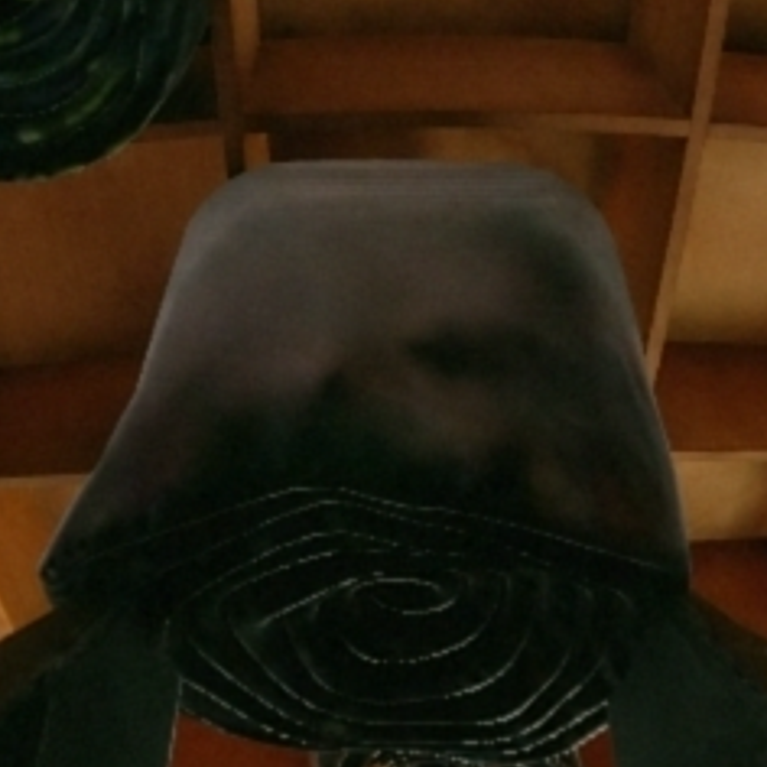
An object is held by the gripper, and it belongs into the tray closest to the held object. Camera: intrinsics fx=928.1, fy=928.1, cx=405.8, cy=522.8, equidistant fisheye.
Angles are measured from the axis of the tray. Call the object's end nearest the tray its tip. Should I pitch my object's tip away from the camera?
Yes.
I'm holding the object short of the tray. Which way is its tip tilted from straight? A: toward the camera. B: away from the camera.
A
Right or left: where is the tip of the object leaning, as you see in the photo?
right
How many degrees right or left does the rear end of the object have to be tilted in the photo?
5° right.
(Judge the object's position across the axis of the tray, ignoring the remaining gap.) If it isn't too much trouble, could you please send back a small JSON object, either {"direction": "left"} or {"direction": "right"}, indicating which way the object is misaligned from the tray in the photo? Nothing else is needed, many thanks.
{"direction": "left"}
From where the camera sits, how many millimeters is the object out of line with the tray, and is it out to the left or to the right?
14 mm, to the left
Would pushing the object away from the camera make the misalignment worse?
No
